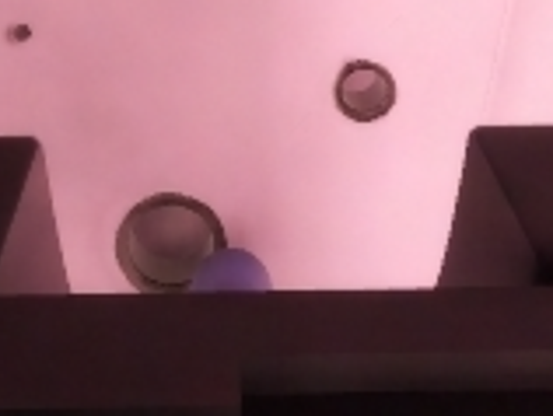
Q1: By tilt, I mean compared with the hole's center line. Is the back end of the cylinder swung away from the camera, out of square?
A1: No
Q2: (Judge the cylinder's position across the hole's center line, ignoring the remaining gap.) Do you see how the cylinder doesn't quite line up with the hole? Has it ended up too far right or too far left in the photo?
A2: It's ended up too far right.
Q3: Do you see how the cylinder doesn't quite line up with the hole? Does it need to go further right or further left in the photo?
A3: It needs to go further left.
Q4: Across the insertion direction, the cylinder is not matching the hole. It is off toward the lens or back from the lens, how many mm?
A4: Back from the lens, 5.4 mm.
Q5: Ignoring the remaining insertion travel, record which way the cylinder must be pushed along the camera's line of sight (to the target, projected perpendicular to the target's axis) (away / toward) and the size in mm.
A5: Toward, 5.4 mm
